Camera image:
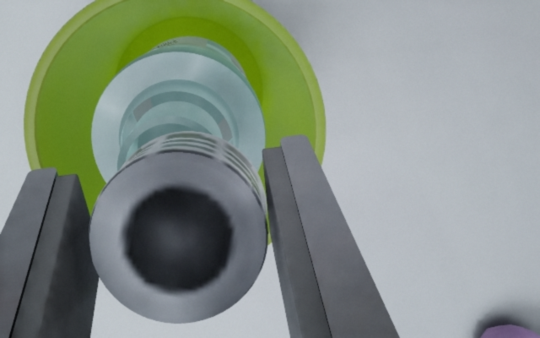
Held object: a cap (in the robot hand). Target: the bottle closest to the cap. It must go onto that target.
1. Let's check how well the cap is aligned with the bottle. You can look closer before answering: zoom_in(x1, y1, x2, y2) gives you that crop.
zoom_in(40, 48, 330, 338)
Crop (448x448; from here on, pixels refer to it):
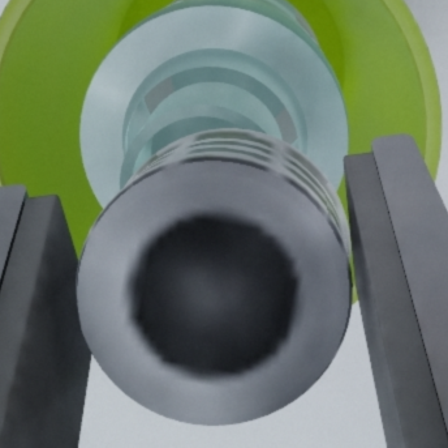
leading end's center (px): (230, 247)
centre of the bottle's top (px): (203, 187)
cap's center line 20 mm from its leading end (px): (217, 288)
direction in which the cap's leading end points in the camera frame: [-0.06, -0.13, 0.99]

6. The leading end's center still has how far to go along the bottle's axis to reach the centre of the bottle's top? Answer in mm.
Hard to tell when looking along the axis: roughly 0 to 11 mm. A side view would settle it.
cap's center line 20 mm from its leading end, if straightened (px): (225, 310)
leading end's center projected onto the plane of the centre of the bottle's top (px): (232, 229)

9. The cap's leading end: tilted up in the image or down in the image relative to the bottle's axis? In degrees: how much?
down, 6°

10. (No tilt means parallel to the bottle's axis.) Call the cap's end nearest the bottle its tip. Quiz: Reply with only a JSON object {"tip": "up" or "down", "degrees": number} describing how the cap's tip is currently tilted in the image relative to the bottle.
{"tip": "down", "degrees": 6}

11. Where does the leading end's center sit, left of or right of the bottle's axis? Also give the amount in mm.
right, 3.3 mm

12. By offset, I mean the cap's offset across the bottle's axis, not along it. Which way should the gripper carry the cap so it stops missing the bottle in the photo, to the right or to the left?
It should carry it to the left.

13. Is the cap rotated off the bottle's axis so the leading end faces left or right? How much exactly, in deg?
right, 2°

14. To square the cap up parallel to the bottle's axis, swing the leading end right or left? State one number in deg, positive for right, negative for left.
-2

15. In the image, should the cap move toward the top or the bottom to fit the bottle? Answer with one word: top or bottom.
top
